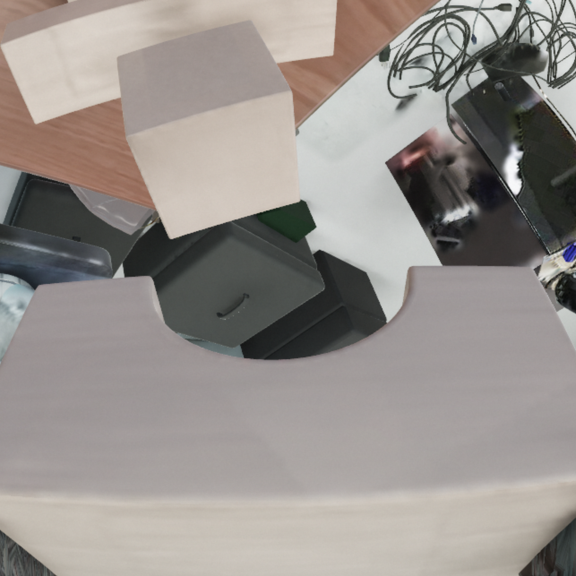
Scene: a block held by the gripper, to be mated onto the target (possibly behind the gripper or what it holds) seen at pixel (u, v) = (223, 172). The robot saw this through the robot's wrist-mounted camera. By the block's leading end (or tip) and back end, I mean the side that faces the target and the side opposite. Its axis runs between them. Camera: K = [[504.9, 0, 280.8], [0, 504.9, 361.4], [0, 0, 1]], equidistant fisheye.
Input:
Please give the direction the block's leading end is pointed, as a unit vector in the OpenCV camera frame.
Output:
[0.00, -0.75, 0.66]

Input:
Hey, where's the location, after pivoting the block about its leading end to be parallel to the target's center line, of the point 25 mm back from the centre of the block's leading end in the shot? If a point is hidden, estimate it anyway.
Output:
(345, 537)

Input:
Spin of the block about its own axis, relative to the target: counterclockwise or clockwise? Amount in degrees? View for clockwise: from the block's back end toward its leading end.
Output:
Clockwise, 4.5°

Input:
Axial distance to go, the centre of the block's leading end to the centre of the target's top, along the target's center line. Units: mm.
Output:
41.8 mm

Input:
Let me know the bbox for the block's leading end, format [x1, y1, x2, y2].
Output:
[35, 263, 534, 419]

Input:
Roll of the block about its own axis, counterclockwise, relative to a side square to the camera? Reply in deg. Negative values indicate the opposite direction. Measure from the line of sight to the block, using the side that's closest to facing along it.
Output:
1.9

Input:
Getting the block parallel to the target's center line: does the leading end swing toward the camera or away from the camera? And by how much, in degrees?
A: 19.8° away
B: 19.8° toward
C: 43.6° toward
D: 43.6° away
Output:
B

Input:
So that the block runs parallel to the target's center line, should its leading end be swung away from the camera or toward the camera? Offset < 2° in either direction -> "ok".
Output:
Toward

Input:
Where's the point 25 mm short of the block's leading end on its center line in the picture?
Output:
(288, 531)

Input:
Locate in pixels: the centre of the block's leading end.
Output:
(286, 353)

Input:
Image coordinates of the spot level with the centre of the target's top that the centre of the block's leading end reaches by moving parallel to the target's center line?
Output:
(219, 148)

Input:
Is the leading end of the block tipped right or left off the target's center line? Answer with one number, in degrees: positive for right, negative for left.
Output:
12.8

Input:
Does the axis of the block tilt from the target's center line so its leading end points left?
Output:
No

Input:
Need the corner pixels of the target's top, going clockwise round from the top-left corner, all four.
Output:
(123, 137), (294, 89), (303, 203), (169, 242)

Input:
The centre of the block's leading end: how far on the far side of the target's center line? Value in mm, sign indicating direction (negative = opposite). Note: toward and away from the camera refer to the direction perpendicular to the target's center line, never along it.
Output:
-6.3
